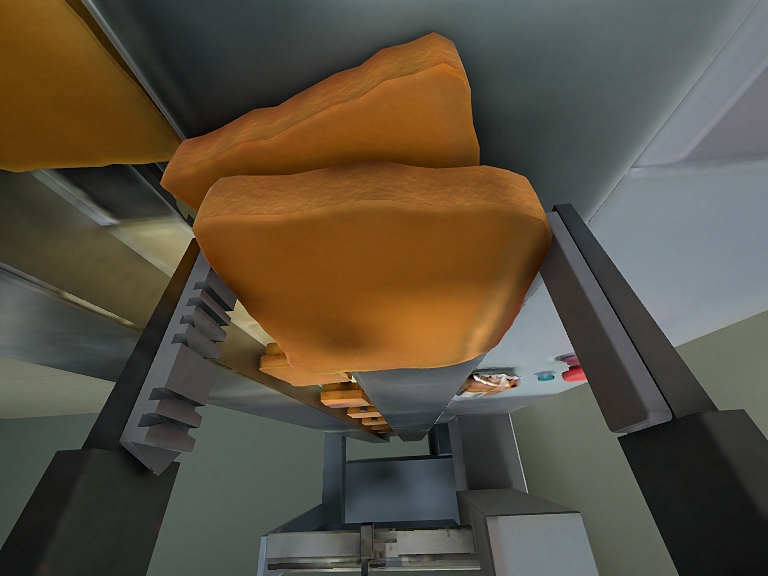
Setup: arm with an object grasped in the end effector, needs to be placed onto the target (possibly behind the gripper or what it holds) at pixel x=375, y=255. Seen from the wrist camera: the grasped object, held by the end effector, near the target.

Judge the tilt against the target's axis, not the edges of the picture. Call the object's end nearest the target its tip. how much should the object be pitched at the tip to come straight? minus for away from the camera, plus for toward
+3.7°

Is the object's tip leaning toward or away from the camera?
It's leaning away from the camera.

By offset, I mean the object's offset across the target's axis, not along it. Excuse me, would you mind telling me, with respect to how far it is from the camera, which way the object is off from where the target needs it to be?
Too far from the camera

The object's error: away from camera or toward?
Away from the camera.

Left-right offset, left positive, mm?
-3.0 mm
